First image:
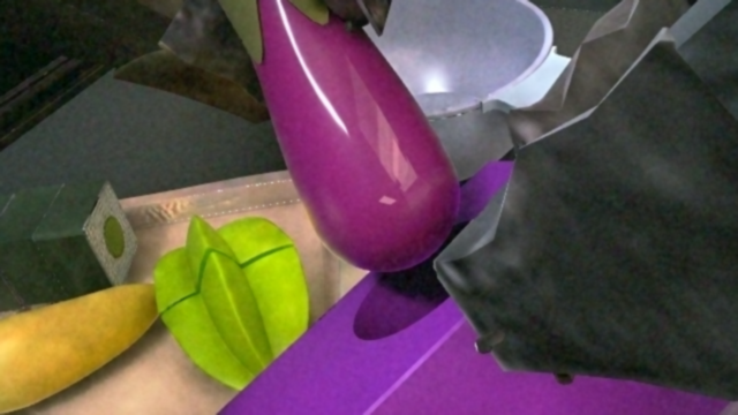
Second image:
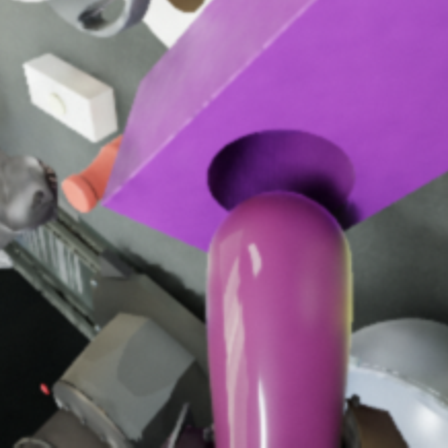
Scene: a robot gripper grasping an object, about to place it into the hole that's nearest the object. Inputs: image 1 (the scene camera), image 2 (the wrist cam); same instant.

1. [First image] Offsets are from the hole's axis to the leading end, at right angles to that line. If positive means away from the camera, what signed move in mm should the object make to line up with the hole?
-1.3 mm
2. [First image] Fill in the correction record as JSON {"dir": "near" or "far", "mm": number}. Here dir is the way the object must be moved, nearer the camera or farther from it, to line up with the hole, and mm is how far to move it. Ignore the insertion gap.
{"dir": "near", "mm": 1.3}
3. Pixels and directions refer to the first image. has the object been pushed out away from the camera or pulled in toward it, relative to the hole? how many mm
pushed out away from the camera, 1.3 mm
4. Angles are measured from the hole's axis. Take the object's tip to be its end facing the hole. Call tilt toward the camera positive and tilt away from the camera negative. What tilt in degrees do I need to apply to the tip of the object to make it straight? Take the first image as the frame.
-15.1°
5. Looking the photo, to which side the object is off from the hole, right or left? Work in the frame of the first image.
Right
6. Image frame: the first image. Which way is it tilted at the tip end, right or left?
left
